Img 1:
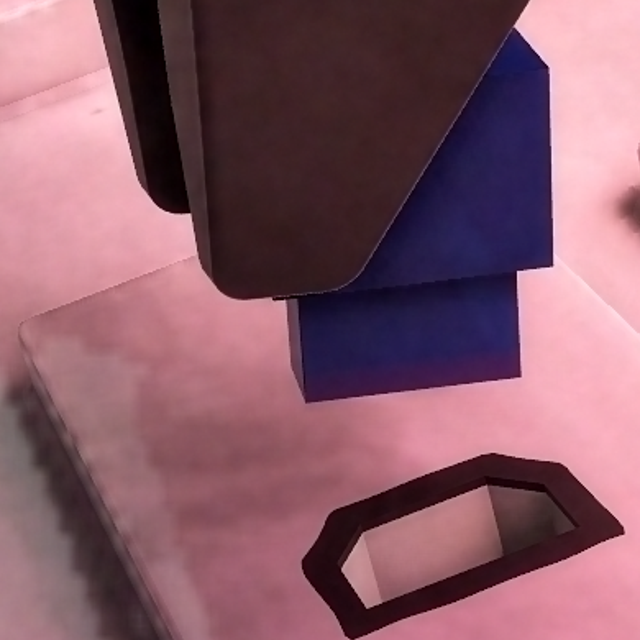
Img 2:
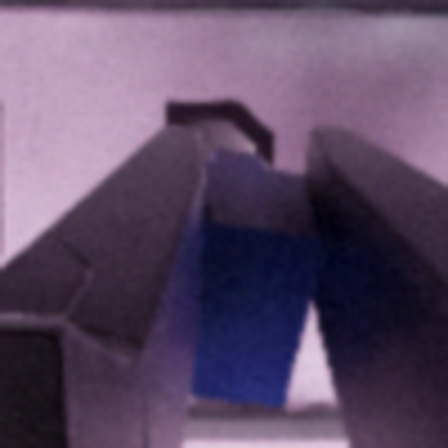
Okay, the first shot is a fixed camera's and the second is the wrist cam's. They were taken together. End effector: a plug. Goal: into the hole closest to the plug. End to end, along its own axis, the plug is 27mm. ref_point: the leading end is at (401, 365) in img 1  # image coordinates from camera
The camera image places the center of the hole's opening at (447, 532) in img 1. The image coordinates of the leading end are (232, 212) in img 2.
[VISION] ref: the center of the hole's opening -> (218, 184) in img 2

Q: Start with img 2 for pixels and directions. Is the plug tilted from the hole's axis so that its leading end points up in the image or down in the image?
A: Up

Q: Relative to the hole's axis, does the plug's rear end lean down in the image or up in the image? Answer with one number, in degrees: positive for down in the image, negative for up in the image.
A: 11

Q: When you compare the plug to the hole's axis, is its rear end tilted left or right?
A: Right

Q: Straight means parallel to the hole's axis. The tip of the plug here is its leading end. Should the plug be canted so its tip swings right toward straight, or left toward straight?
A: Right

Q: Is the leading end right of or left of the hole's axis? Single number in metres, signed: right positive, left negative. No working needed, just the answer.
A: 0.002

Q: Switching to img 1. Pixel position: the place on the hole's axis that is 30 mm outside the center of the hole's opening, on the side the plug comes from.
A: (369, 228)

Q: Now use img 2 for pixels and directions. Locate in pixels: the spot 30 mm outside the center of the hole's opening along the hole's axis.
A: (221, 241)

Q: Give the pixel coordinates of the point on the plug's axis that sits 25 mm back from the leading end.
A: (247, 312)

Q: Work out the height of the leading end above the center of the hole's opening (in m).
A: 0.016 m

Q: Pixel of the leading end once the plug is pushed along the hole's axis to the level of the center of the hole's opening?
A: (229, 185)

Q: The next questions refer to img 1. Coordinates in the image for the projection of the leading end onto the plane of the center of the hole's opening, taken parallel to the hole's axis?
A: (440, 521)

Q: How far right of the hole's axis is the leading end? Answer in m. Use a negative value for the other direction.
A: 0.000

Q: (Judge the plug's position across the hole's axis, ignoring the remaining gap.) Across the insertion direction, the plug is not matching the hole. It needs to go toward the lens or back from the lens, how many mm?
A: Toward the lens, 2 mm.

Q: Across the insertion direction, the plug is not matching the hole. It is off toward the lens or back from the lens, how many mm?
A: Back from the lens, 2 mm.
